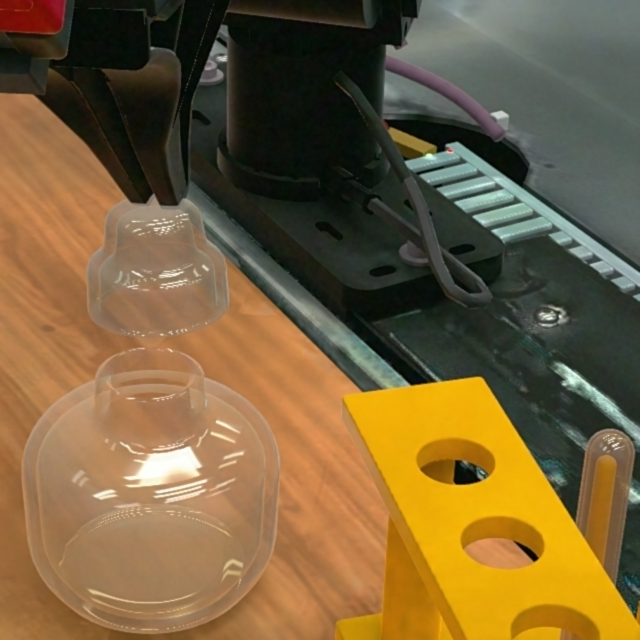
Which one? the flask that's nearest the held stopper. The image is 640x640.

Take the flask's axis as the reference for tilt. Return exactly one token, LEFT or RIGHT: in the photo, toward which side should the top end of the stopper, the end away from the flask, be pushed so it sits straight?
RIGHT

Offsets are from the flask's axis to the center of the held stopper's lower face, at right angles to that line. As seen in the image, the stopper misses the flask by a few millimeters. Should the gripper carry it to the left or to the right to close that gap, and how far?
To the left, 3 mm

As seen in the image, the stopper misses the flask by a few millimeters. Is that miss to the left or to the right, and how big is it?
To the right, 3 mm

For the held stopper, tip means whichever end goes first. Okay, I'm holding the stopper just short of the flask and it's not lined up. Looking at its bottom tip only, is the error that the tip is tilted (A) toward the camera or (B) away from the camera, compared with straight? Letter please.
A

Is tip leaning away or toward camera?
toward

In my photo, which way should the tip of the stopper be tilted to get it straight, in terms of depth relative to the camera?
Away from the camera
